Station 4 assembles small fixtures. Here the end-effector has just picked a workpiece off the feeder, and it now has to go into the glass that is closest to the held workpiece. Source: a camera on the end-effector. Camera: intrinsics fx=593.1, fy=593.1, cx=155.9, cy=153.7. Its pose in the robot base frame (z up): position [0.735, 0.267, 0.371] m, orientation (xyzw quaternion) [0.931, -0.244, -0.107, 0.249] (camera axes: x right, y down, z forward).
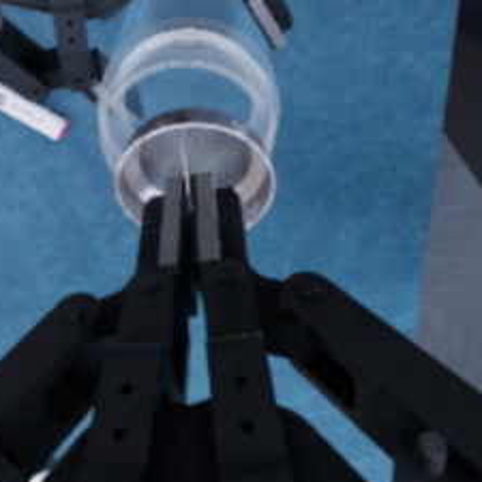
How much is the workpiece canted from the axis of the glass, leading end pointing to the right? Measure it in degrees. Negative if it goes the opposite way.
-1
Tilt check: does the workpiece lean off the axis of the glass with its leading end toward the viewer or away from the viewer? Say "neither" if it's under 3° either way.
toward
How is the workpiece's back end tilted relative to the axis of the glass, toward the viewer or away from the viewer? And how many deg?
away, 8°
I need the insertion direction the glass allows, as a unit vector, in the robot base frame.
[0.00, 0.00, -1.00]
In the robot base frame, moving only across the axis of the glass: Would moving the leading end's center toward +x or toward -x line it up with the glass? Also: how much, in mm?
-x, 2.9 mm
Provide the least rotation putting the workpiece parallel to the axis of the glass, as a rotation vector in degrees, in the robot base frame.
[-7, 3, 0]
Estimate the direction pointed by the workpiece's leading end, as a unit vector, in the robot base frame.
[0.05, 0.12, -0.99]
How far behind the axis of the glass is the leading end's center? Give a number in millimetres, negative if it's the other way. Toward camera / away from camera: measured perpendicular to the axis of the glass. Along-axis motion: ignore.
-0.1
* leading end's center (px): (194, 159)
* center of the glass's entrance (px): (185, 140)
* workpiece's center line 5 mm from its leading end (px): (194, 169)
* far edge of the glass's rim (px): (182, 204)
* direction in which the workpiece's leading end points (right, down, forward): [0.06, -0.63, 0.78]
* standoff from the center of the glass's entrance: 12.4 mm
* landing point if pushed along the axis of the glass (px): (195, 141)
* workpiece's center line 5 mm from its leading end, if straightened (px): (194, 167)
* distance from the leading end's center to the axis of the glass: 3.3 mm
